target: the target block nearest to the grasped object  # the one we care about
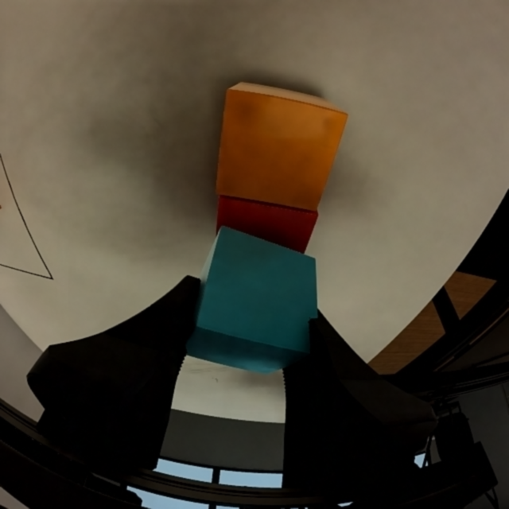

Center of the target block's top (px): (261, 244)
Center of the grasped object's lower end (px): (252, 268)
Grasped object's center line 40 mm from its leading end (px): (239, 357)
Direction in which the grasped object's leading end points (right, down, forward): [0.11, -0.78, 0.62]
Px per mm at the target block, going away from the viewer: 1.8
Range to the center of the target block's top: 11.0 cm
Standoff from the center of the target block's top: 5.8 mm
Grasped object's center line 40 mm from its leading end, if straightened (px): (243, 351)
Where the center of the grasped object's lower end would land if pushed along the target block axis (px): (253, 259)
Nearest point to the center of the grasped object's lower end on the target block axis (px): (260, 253)
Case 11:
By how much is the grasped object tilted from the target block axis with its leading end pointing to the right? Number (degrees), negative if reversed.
2
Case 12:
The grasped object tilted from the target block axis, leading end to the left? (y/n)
No
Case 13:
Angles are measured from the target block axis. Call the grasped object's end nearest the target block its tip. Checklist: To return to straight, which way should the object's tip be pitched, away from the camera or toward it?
The tip should be pitched 10° away from the camera.
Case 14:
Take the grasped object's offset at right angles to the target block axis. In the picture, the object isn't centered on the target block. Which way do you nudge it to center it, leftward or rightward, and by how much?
Rightward, 3.0 mm
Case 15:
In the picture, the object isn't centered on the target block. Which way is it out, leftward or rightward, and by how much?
Leftward, 3.0 mm
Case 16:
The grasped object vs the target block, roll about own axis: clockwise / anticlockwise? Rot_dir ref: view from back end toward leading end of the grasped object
Clockwise
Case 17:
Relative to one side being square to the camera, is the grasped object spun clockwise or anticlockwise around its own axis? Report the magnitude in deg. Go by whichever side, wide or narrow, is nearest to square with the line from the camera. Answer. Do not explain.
Clockwise, 17 deg
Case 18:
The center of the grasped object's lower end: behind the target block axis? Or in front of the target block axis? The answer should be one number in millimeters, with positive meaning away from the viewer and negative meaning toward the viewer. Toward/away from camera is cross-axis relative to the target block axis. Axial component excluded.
8.9
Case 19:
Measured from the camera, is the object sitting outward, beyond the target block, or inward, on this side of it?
Outward
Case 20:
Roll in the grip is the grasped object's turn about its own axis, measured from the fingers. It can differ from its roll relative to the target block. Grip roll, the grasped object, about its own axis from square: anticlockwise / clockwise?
Clockwise
